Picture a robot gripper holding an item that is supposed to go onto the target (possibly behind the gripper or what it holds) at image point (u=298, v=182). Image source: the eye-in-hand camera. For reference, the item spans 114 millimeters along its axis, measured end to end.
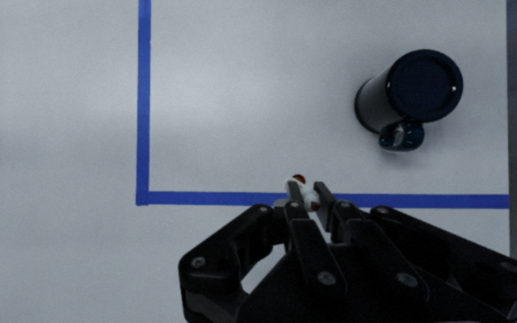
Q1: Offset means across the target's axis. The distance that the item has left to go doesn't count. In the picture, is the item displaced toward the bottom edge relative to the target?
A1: Yes
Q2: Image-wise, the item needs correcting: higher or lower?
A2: Higher
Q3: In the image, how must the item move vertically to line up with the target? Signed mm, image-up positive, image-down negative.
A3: +2.4 mm
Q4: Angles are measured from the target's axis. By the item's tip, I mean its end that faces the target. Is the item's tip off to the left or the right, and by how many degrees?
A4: The left, 2.7°
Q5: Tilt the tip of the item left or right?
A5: Right
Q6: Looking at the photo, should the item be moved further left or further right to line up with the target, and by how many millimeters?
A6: Further right, 9.6 mm
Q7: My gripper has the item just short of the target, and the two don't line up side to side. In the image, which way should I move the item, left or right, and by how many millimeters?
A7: Right, 9.6 mm
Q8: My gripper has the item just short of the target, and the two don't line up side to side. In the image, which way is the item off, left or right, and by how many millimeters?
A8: Left, 9.6 mm
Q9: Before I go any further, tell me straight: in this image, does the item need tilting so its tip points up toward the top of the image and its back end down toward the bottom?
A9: No
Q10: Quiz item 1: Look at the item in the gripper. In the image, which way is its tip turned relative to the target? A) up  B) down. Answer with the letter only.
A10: A
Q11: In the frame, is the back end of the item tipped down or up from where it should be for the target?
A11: down
